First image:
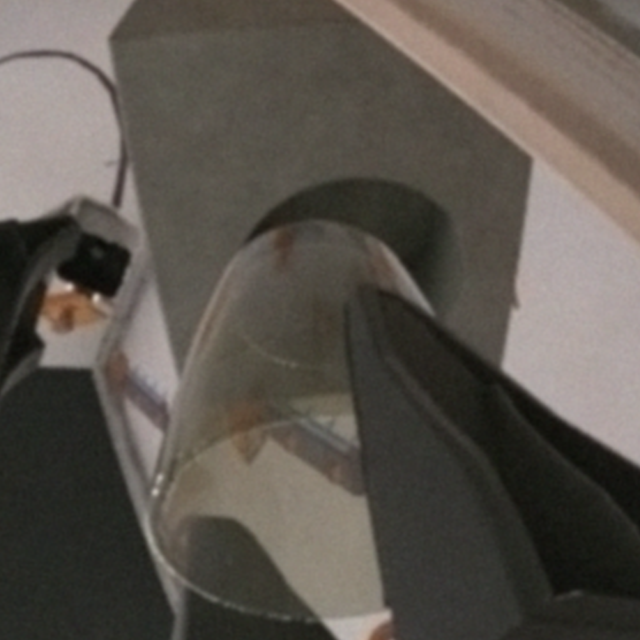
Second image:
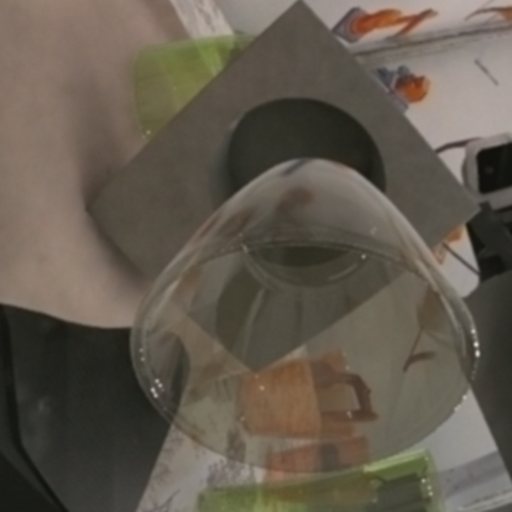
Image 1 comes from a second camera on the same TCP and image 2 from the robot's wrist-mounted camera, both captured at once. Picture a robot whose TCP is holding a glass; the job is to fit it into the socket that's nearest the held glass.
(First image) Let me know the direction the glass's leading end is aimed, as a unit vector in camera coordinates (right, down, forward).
[-0.09, -0.54, 0.84]
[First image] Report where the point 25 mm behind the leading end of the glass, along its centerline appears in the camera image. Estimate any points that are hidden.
(317, 361)
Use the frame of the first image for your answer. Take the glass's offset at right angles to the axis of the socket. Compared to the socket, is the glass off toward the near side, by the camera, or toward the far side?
Toward the near side, 4.3 mm.
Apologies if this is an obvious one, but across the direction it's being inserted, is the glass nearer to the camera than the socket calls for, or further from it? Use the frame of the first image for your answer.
nearer
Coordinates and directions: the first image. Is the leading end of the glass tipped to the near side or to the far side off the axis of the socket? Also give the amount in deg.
3° to the far side
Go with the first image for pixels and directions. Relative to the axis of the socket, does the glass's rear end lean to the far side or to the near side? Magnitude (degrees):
3° to the near side
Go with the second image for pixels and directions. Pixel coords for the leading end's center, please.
(311, 227)
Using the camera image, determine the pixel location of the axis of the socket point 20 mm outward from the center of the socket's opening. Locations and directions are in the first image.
(361, 323)
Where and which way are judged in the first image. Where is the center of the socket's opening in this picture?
(352, 280)
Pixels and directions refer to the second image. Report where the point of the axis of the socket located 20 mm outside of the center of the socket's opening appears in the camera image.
(293, 204)
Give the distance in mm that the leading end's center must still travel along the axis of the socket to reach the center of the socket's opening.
13.1 mm
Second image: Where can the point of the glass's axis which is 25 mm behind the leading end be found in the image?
(309, 261)
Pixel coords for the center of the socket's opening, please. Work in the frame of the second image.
(296, 187)
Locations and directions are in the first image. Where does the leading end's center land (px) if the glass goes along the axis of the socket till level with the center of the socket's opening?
(310, 275)
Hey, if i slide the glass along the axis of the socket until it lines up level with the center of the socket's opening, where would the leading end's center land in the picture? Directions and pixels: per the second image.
(311, 214)
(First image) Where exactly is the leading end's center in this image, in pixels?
(314, 302)
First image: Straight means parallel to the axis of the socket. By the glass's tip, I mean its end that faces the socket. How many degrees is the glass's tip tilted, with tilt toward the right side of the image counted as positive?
2°
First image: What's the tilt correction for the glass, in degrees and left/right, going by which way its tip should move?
2° left
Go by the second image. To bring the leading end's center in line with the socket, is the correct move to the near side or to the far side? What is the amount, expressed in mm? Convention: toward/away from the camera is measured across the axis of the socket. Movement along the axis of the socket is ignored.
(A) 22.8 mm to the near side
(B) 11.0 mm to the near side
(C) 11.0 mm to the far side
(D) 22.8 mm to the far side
B
